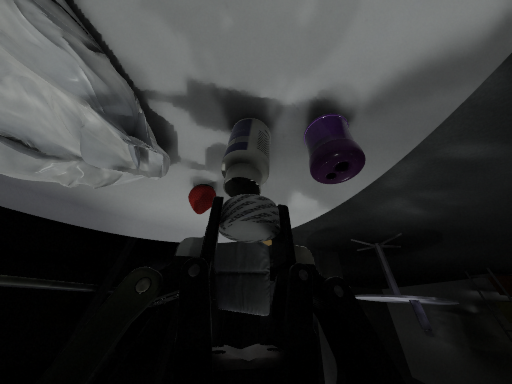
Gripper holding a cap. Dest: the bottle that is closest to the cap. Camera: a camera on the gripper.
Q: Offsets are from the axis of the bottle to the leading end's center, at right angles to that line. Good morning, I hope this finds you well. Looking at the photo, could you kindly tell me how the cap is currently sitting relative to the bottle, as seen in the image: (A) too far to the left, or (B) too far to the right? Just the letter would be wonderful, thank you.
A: B

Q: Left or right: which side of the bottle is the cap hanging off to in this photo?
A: right

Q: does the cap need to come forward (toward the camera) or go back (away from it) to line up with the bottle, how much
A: back, 12.7 mm

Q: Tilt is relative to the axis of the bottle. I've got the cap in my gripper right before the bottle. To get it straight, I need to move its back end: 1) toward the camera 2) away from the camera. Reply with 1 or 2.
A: 2

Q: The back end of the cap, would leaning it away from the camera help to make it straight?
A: Yes

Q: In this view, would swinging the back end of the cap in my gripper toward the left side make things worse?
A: No

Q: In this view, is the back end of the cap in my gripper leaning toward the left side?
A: No
